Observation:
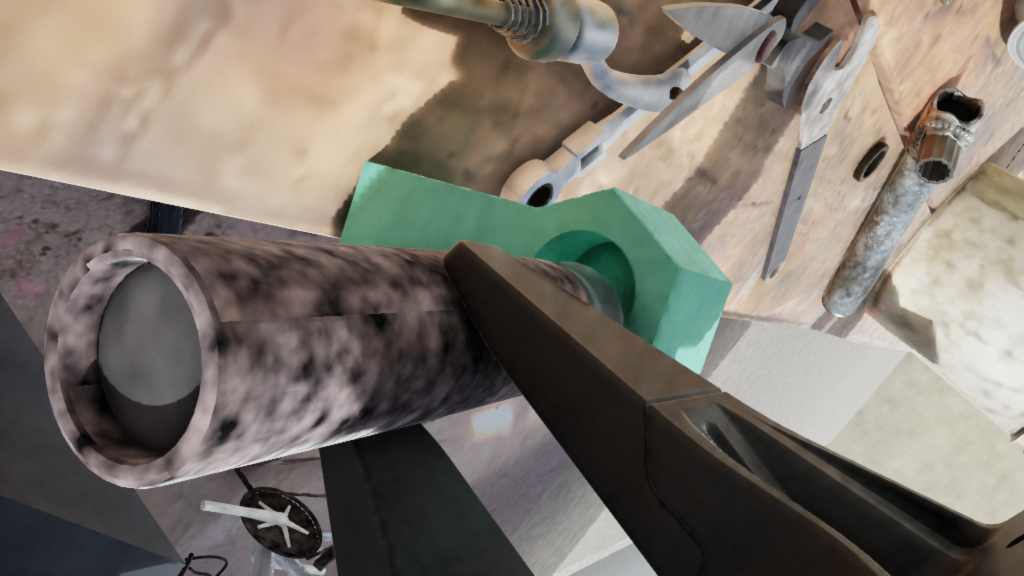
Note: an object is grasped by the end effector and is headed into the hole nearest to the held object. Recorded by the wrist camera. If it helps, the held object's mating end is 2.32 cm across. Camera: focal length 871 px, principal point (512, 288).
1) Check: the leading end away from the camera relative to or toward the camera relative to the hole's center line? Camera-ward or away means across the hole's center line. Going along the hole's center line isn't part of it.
toward
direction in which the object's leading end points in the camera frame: [0.46, 0.00, 0.89]
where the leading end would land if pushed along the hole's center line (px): (577, 321)
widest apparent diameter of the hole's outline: 121 px
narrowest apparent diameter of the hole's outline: 110 px
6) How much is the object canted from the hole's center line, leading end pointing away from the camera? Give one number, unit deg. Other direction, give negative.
2
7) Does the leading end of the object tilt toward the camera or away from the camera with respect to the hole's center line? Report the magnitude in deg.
away, 2°
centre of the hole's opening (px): (577, 289)
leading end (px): (569, 320)
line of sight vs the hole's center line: 25°
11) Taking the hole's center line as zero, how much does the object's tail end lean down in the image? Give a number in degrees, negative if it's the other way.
4
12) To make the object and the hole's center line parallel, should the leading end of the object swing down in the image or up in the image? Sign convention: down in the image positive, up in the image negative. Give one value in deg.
4
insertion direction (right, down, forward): [0.48, 0.08, 0.87]
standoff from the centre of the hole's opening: 3.6 mm
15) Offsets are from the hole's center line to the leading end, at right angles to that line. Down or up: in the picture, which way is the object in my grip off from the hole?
down
